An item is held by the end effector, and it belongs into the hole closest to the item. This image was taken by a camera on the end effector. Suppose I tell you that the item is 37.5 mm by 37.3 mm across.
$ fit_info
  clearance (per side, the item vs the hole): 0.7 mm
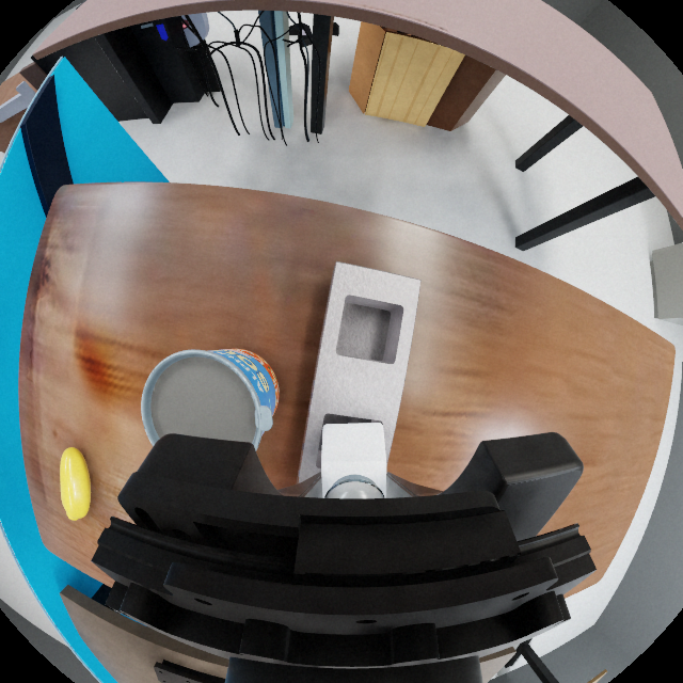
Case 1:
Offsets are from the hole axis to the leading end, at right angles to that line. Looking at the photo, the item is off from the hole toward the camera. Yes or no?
No

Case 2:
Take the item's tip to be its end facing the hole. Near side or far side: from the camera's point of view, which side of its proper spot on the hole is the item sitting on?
Far side

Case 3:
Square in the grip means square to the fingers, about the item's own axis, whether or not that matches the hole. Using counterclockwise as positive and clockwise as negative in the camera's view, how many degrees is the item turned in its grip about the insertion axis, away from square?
+2°

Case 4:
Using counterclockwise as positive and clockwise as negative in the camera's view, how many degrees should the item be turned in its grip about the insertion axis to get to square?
-2°

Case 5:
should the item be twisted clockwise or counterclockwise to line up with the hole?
clockwise

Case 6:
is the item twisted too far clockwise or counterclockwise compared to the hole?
counterclockwise

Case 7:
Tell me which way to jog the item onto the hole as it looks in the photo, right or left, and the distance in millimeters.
Left, 2 millimeters
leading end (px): (353, 449)
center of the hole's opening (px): (349, 445)
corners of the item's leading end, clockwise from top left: (323, 423), (382, 421), (382, 473), (325, 475)
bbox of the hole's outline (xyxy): [315, 412, 383, 474]
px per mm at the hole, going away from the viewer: 1.4
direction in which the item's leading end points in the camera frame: [0.03, -0.03, 1.00]
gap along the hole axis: 4 mm
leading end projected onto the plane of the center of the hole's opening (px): (352, 448)
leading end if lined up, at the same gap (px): (349, 447)
